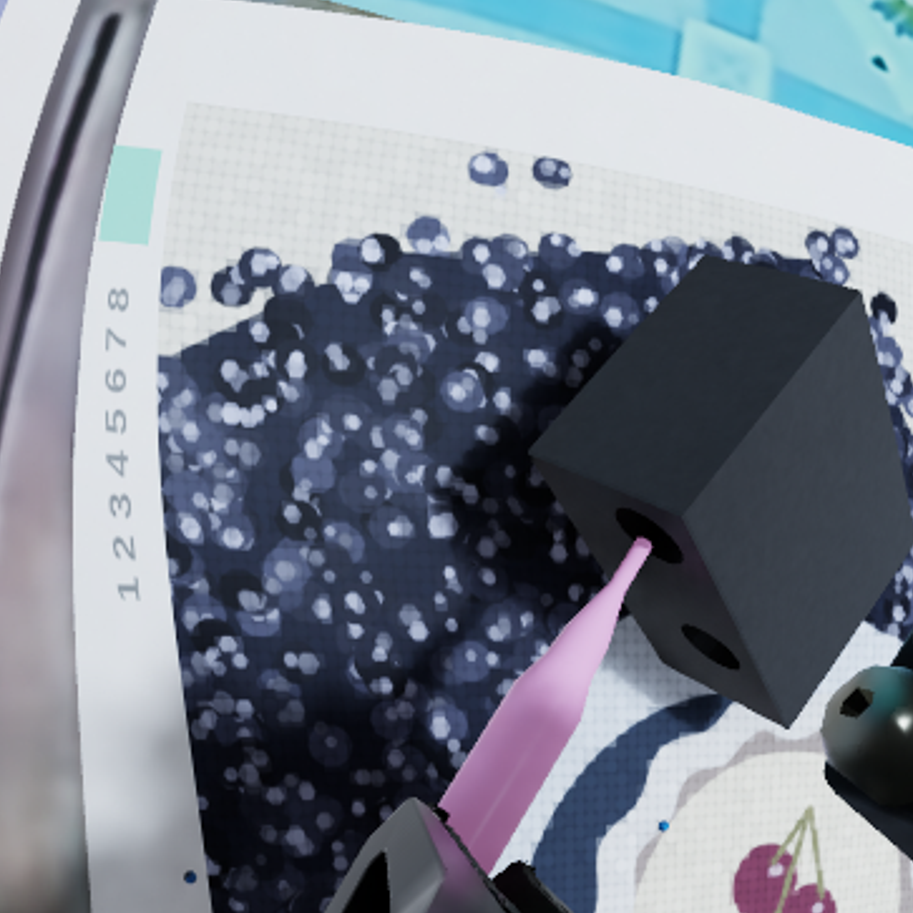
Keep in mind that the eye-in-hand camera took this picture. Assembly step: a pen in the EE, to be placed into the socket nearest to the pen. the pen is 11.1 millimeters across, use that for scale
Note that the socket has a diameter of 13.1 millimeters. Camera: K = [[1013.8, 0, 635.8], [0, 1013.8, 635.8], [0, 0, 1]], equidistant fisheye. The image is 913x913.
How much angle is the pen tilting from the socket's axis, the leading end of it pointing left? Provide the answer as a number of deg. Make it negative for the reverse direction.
6

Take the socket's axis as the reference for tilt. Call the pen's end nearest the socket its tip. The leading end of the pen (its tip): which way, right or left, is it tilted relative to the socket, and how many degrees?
Left, 6°

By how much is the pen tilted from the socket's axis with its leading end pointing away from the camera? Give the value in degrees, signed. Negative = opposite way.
8

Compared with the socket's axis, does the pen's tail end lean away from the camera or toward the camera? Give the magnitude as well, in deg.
toward, 8 degrees
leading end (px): (644, 543)
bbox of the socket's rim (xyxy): [615, 507, 683, 564]
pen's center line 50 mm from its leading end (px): (476, 819)
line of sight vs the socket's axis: 71 degrees
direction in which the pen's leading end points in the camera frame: [0.47, -0.80, 0.37]
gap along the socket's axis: 1.3 mm
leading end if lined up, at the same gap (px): (644, 542)
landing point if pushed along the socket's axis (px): (649, 536)
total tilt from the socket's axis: 10 degrees
